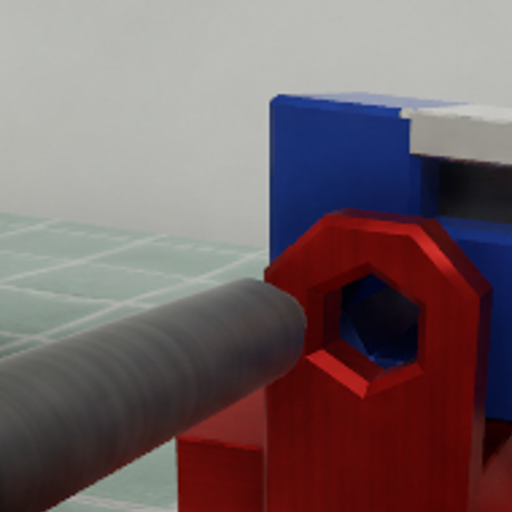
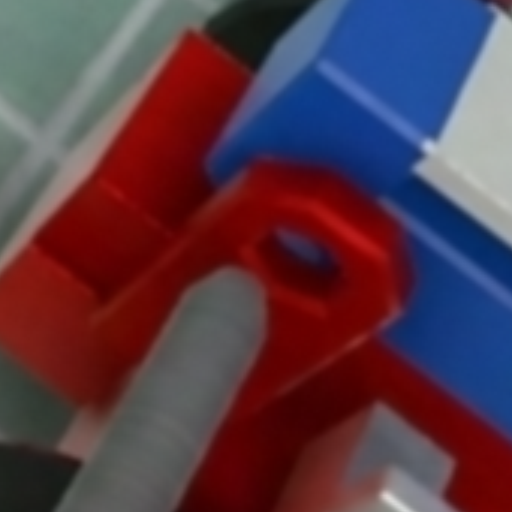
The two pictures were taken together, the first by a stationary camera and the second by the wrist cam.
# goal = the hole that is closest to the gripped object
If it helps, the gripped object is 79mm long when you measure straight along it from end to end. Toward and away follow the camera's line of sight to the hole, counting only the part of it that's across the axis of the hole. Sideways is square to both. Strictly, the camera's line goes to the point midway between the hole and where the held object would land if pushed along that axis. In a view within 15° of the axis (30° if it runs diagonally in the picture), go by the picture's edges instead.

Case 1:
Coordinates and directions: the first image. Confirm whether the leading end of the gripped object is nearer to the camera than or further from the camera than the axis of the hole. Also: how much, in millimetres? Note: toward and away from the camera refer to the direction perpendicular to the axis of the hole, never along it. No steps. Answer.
2.4 mm further
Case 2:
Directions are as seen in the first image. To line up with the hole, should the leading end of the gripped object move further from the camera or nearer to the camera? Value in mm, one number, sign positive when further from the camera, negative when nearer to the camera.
-2.4
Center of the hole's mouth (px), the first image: (365, 331)
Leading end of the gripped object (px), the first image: (279, 318)
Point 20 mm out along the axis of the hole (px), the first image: (240, 411)
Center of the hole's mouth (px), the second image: (296, 272)
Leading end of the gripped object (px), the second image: (242, 283)
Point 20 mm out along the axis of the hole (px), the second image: (207, 443)
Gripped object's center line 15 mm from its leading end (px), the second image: (170, 412)
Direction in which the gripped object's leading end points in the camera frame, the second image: [0.47, -0.55, 0.69]
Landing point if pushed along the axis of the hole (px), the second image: (269, 234)
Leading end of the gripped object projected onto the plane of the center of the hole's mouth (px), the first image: (315, 301)
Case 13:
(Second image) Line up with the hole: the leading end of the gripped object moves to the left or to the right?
Right
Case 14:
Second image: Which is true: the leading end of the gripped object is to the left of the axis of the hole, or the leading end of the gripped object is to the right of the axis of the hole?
Left
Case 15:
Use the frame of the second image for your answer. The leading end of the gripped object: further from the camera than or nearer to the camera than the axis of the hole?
Nearer
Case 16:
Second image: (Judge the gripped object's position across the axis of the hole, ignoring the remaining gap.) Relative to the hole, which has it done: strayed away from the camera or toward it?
toward
